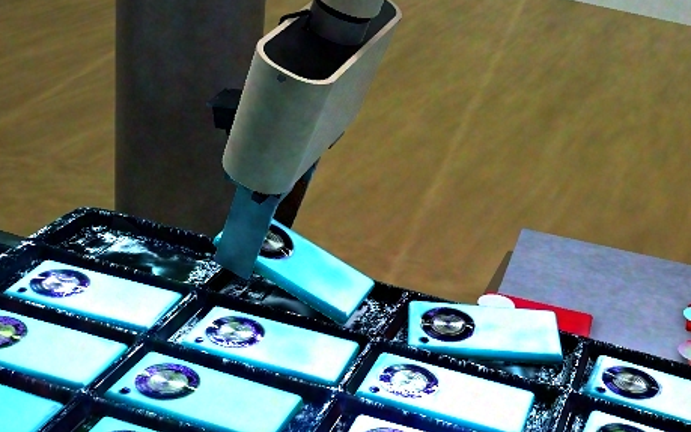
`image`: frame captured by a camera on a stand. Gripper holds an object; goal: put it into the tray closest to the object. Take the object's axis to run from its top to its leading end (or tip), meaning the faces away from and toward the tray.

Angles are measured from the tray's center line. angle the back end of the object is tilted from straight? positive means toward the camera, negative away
+11°
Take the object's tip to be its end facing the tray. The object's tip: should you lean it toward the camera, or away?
toward
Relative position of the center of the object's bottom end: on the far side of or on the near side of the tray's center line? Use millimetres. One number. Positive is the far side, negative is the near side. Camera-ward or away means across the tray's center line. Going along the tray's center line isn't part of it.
-5.3
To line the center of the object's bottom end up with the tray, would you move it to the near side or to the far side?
Far side
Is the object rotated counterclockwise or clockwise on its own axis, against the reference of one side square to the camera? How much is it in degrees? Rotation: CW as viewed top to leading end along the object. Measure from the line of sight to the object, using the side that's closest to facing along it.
Clockwise, 11 degrees
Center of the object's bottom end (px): (294, 267)
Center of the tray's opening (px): (307, 289)
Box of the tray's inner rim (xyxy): [203, 248, 406, 335]
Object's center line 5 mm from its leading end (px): (296, 261)
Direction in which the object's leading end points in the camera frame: [-0.41, 0.71, 0.57]
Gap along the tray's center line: 20.1 mm
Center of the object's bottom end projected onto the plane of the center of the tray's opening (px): (292, 292)
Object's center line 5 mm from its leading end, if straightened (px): (295, 260)
